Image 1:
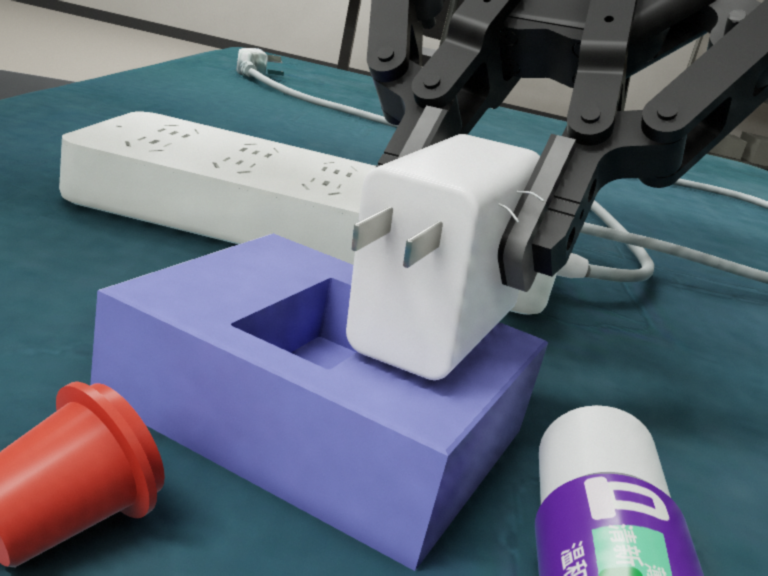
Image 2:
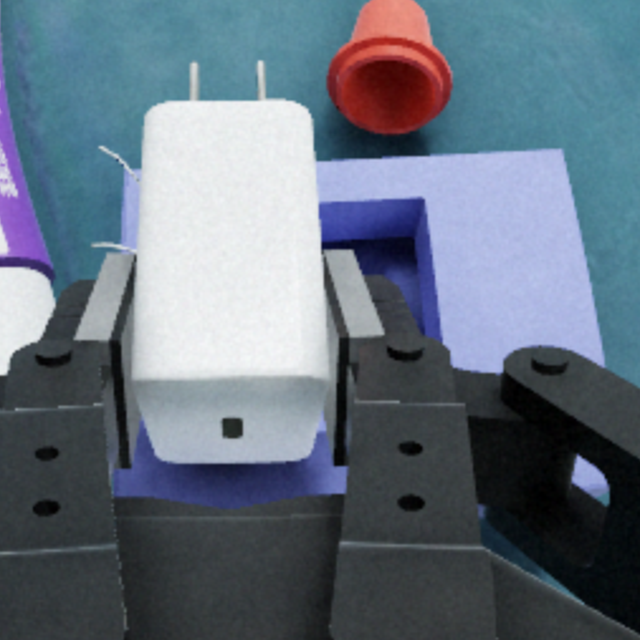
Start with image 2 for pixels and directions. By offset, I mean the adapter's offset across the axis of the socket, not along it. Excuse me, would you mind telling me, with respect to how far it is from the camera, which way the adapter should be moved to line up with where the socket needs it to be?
Farther from the camera
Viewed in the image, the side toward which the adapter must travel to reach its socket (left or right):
Right
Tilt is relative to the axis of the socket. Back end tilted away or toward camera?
away
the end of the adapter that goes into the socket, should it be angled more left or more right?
right
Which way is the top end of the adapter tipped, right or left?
It's tipped right.
